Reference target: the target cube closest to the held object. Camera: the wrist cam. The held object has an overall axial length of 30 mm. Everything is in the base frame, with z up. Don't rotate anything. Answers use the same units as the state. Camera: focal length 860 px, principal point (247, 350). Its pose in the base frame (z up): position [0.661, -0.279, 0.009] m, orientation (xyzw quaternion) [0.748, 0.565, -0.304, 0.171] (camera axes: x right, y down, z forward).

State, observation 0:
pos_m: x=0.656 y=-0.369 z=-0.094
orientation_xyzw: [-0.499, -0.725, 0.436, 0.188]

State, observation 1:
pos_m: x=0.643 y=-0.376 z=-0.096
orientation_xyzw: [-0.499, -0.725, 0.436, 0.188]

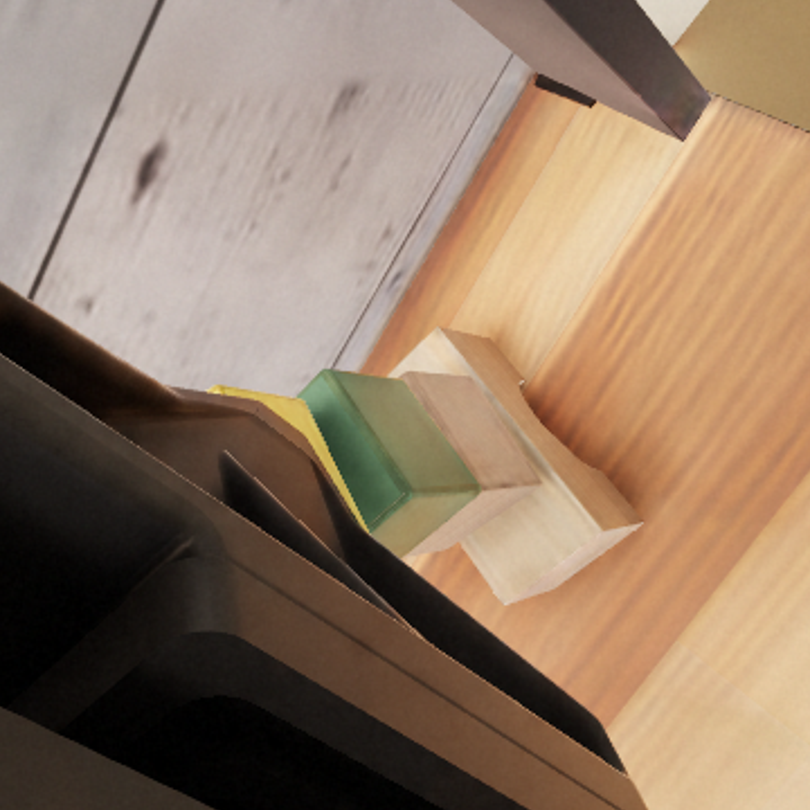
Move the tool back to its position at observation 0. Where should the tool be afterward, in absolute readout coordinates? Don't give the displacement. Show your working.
Now at x=0.643 y=-0.376 z=-0.096
Move by x=0.013 y=0.007 z=0.002
x: 0.643 + 0.013 = 0.656
y: -0.376 + 0.007 = -0.369
z: -0.096 + 0.002 = -0.094
Final answer: x=0.656 y=-0.369 z=-0.094
